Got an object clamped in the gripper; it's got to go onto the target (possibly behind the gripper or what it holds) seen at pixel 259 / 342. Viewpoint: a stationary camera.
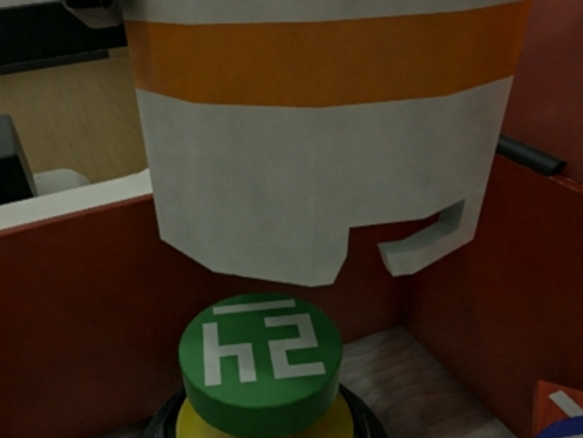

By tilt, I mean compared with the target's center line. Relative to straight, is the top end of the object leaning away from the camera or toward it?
It leans 6 degrees away from the camera.

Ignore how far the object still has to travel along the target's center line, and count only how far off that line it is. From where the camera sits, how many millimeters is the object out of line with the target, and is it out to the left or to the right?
10.5 mm, to the right

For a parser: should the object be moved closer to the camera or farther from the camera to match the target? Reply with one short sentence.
It should be moved closer to the camera.
